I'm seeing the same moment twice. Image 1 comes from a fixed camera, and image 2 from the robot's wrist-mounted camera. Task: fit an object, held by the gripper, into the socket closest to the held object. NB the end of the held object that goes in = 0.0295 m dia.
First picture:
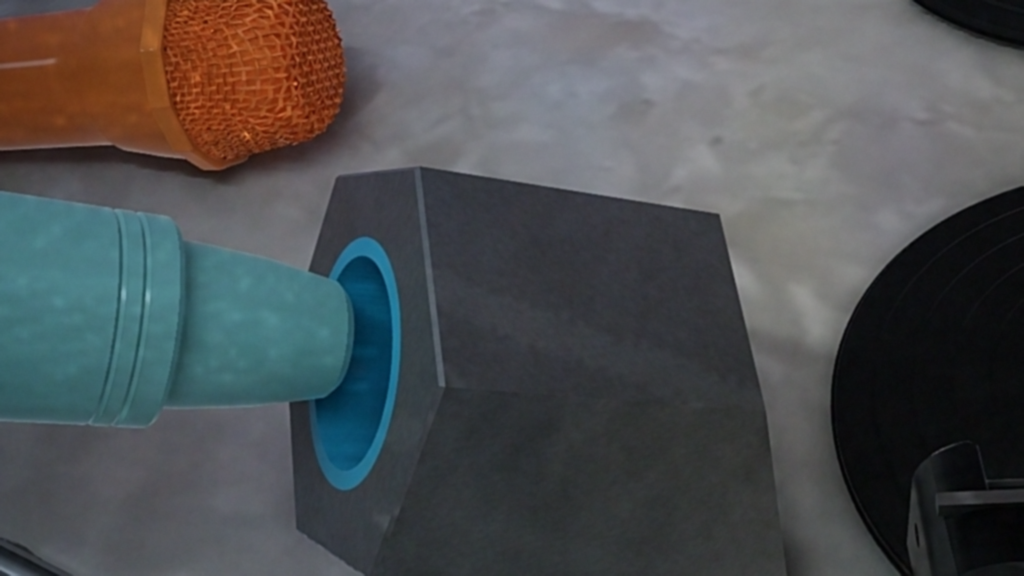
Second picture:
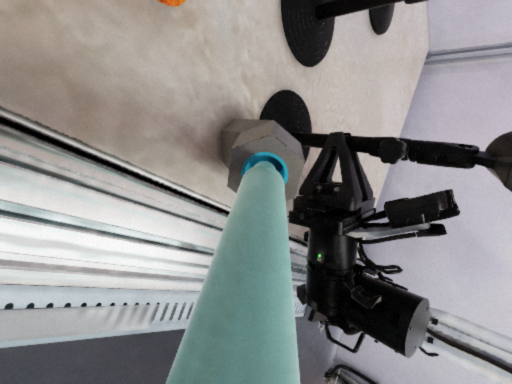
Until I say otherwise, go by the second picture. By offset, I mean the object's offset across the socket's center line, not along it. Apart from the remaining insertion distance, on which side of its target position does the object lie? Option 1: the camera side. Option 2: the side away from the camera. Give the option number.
1

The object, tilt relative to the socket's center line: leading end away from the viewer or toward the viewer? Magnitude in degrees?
Away, 1°
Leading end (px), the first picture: x=336, y=339
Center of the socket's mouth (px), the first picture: x=350, y=362
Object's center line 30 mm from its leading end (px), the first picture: x=129, y=318
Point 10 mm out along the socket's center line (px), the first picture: x=285, y=357
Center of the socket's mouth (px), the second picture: x=264, y=174
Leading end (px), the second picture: x=264, y=170
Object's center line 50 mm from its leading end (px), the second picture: x=260, y=201
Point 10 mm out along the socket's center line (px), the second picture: x=263, y=179
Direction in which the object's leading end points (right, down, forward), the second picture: [0.08, -0.44, 0.89]
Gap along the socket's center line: 1.8 mm
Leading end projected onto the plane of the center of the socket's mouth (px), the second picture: x=264, y=170
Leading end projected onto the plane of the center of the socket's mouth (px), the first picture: x=347, y=340
